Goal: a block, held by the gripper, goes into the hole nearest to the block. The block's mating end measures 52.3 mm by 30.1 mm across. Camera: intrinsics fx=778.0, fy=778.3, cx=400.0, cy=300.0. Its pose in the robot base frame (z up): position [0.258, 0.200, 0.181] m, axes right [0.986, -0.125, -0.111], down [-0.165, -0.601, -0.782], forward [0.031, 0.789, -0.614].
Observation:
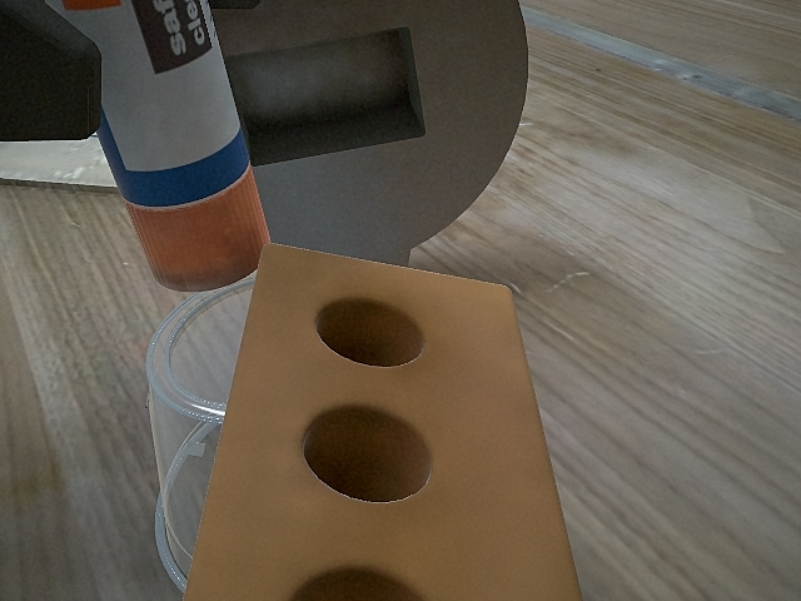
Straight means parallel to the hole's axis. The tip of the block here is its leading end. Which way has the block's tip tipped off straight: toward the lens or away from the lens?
Away from the lens, by 2.3°.

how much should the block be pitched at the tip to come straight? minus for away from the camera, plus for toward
+2.3°

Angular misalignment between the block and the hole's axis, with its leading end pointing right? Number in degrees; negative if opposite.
+9.9

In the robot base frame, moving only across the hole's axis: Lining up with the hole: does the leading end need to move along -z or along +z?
+z

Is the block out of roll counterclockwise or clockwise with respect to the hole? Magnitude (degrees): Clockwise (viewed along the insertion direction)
18.7° clockwise

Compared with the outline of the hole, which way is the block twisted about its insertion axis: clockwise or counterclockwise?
It's twisted clockwise.

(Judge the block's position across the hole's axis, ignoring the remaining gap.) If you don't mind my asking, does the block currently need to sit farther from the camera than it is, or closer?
closer

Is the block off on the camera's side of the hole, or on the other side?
the other side

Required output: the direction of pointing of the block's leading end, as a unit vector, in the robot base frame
[0.11, 0.99, -0.02]

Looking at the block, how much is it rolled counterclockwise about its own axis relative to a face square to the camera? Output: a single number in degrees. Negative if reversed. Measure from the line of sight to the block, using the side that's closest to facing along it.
-11.2

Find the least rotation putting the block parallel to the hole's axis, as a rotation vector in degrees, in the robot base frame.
[1, 0, 10]
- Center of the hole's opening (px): (327, 99)
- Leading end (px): (379, 321)
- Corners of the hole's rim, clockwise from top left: (217, 57), (415, 24), (425, 136), (244, 168)
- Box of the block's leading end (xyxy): [247, 239, 520, 392]
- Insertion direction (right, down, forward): [-0.19, -0.59, 0.79]
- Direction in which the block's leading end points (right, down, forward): [-0.01, -0.60, 0.80]
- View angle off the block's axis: 38.2°
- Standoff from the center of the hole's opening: 91.9 mm
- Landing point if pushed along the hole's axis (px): (328, 135)
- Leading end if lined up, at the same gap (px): (380, 277)
